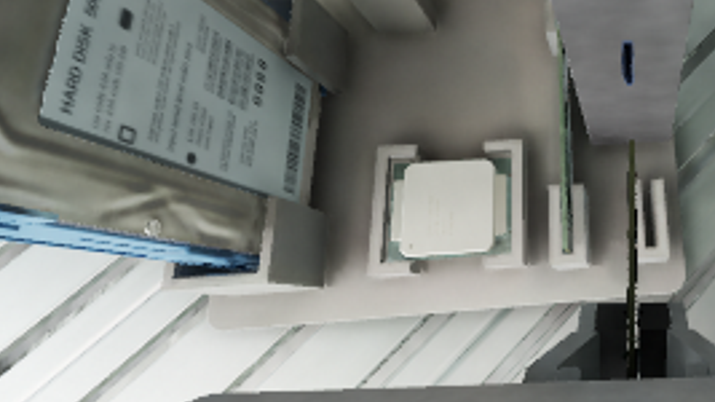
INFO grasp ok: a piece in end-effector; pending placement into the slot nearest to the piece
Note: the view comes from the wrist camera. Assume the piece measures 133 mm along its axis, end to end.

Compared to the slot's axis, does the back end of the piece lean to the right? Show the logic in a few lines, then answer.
Leading end at (632, 154)
50 mm back along its center line: (632, 311)
If it were straight, that would be at (643, 311)
The difference has a component of 11.6 px to the left
At about 3.3 px/mm, that's 11.6 / 3.3 = 3.5 mm
Its back end leans asin(3.5 / 50) = 4° that way, so its leading end points to the right
Answer: no

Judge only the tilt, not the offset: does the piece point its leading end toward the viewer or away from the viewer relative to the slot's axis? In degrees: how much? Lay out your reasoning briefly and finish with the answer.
If it were straight, the piece would be seen about 73° from end-on
It's seen about 74° from end-on
Its back end leans 74 - 73 = 1° away from the viewer, so its leading end points toward the viewer
Answer: toward, 1°

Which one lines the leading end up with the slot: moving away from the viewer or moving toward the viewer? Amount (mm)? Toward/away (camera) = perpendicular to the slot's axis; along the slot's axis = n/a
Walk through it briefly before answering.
Leading end at (632, 154), slot at (627, 65)
Gap along the axis ≈ 33.2 mm
Pushed straight in, it lands at (626, 63)
Its miss has a component of 2.1 px toward the viewer
Scale that way ≈ 1.29 px/mm
Offset = 2.1 / 1.29 = 1.6 mm
Answer: away, 1.6 mm

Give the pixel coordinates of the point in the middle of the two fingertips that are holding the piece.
(632, 319)

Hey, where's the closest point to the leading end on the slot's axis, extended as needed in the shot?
(634, 155)
